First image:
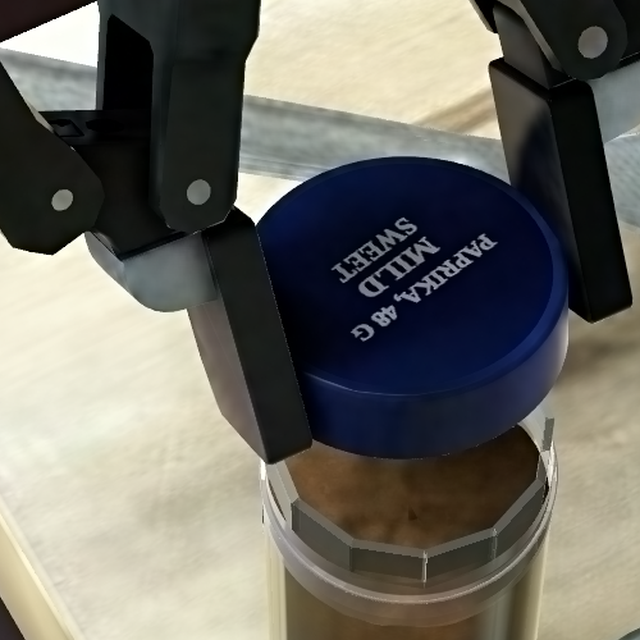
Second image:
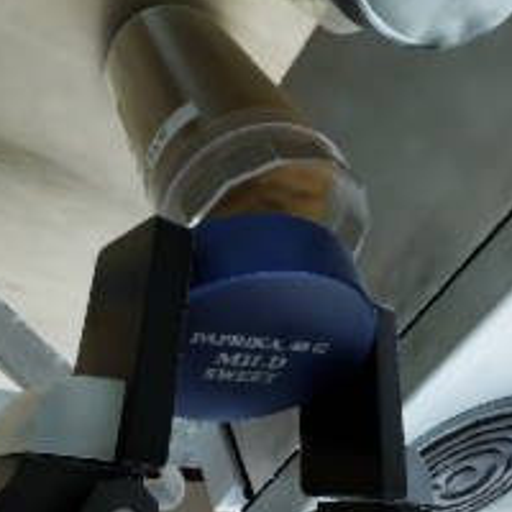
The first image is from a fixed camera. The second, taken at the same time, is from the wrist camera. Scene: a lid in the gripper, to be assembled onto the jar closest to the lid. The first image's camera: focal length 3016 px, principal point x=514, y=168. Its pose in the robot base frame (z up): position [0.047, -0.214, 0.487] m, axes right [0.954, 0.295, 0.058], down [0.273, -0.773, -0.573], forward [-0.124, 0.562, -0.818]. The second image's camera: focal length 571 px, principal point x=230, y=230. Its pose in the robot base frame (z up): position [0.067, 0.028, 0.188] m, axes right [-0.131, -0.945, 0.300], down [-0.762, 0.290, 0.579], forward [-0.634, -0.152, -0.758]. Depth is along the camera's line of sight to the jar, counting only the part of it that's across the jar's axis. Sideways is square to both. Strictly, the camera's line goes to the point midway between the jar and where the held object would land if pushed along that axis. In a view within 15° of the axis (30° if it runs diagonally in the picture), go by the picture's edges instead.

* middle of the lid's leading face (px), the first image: x=404, y=331
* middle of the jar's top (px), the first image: x=411, y=429
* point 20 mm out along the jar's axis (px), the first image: x=415, y=358
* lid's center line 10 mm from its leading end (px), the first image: x=404, y=286
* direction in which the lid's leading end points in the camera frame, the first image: [-0.02, 0.70, 0.72]
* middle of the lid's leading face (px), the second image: x=239, y=302
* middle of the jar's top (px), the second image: x=278, y=246
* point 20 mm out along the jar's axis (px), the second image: x=318, y=312
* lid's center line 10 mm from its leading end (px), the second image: x=249, y=342
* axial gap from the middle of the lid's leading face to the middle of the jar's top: 6.9 mm
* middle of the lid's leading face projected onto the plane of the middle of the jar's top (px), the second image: x=229, y=280
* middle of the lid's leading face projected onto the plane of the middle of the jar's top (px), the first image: x=403, y=356
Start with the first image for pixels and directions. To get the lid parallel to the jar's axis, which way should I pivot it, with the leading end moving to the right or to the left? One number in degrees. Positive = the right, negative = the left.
-2
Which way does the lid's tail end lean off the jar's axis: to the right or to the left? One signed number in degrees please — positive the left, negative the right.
+2
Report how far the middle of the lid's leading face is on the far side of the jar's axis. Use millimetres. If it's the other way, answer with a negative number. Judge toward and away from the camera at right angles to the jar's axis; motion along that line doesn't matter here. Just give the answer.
+12.5
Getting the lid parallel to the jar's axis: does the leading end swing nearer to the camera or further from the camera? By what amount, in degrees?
further, 9°
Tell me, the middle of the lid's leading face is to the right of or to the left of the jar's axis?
left
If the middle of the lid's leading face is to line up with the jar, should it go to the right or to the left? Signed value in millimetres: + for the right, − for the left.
+1.8
